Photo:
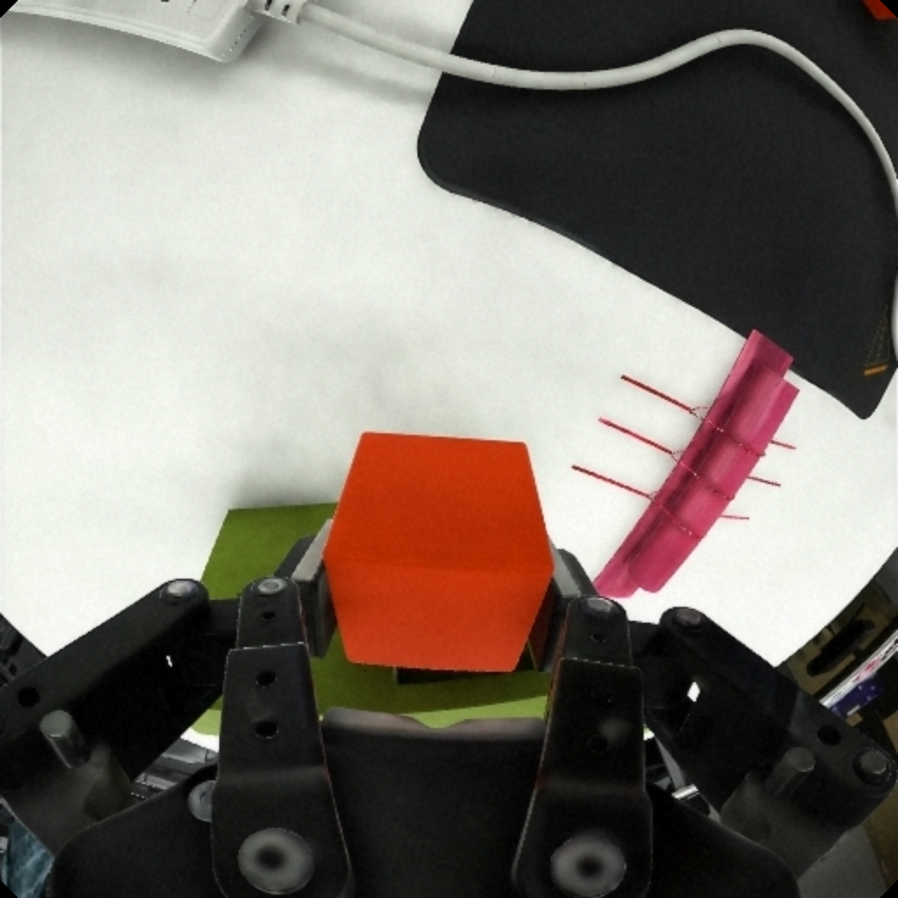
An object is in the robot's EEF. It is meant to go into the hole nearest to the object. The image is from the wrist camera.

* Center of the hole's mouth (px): (460, 618)
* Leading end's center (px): (433, 604)
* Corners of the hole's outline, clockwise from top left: (390, 573), (513, 560), (543, 667), (393, 685)
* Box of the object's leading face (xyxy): [346, 544, 514, 673]
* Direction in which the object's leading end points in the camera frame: [-0.07, 0.83, 0.56]
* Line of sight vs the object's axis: 35.2°
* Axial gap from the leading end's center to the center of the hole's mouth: 19.4 mm
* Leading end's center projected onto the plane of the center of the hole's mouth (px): (437, 635)
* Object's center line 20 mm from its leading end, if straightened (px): (429, 564)

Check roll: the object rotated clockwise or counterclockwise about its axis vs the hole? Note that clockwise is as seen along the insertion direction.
Clockwise

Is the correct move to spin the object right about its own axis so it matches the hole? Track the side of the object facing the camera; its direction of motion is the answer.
Yes

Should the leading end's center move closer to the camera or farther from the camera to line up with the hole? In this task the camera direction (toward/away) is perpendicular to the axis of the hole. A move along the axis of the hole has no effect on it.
Farther

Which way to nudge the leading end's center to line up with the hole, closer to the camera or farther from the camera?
Farther

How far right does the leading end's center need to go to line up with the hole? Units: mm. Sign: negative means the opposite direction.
8.7

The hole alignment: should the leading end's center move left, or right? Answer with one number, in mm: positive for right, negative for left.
8.7

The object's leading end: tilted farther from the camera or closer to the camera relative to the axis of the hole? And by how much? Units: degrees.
1.3° farther

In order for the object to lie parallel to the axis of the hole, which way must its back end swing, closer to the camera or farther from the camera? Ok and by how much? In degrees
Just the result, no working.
1.3° farther

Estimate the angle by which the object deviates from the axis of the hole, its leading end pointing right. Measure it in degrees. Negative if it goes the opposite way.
-5.9

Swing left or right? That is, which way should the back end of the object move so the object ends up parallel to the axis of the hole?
Left
